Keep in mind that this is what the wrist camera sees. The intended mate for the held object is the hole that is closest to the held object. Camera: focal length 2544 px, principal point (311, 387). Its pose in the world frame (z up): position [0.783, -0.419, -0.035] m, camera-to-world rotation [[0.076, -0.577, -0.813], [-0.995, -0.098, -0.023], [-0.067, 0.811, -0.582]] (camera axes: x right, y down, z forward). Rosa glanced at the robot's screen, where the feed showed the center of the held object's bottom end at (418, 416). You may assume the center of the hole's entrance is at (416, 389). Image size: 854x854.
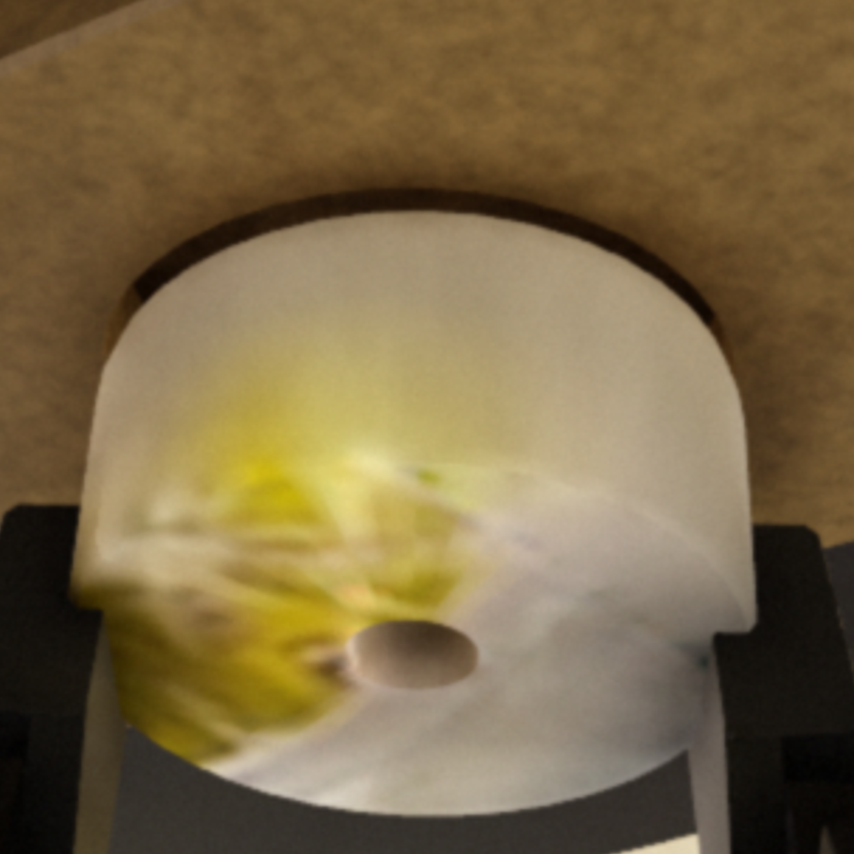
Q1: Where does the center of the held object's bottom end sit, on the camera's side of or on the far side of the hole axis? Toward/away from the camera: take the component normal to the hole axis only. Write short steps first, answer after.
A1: Leading end at (418, 416), hole at (416, 389)
Gap along the axis ≈ 4.5 mm
Pushed straight in, it lands at (421, 359)
Its miss has a component of 29.6 px towards the camera
Scale that way ≈ 8.92 px/mm
Offset = 29.6 / 8.92 = 3.3 mm
Answer: Camera's side
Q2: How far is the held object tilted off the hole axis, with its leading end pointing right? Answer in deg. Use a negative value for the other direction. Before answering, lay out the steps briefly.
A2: Leading end at (418, 416)
10 mm back along its center line: (413, 544)
If it were straight, that would be at (411, 547)
The difference has a component of 2.2 px right
At about 16.13 px/mm, that's 2.2 / 16.13 = 0.1 mm
Its rear end leans asin(0.1 / 10) = 1° that way, so its leading end points left
Answer: -1
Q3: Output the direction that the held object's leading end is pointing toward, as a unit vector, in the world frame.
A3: [-0.04, 0.01, -1.00]
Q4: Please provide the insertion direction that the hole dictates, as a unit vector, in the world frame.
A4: [0.00, 0.00, -1.00]
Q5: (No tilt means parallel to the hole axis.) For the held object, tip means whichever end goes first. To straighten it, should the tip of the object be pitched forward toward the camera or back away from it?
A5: The tip should be pitched forward toward the camera.
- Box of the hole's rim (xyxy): [102, 189, 735, 555]
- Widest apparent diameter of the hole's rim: 633 px
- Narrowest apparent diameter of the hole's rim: 366 px
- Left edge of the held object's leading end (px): (101, 403)
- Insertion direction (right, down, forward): [0.07, -0.81, 0.58]
